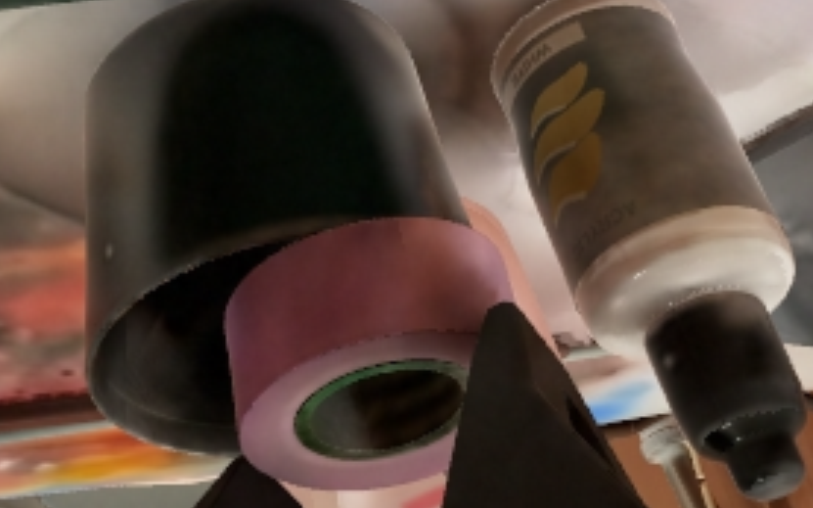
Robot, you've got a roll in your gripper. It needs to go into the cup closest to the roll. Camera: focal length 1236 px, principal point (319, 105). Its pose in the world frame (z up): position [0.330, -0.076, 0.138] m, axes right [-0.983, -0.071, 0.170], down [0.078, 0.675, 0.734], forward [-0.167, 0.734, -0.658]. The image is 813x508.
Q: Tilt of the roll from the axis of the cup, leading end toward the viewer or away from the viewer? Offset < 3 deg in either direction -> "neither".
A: neither
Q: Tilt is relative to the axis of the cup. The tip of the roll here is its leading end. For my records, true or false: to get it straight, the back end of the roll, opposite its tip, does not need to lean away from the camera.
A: False
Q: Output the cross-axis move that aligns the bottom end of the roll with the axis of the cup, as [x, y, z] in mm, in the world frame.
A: [9.3, 15.0, 0.0]
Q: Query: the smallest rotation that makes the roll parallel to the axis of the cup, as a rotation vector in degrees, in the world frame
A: [-2, 0, 0]
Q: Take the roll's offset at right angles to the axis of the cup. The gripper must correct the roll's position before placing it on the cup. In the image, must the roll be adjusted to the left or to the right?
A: To the left
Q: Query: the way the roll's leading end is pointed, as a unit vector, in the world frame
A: [0.00, 0.03, -1.00]
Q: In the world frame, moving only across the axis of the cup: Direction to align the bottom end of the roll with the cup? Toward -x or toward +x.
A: +x
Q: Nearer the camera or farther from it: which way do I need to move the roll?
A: Farther from it.
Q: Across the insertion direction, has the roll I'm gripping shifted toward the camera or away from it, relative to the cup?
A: It has shifted toward the camera.
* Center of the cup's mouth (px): (297, 357)
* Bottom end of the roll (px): (367, 305)
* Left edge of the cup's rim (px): (98, 399)
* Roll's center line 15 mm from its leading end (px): (388, 393)
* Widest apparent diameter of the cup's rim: 405 px
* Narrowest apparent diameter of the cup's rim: 208 px
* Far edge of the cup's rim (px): (320, 446)
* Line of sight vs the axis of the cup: 59.9 deg
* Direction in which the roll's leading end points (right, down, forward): [-0.17, -0.71, 0.68]
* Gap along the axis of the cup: 1.4 mm
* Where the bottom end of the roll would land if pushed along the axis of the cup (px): (365, 297)
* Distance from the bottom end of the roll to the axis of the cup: 17.7 mm
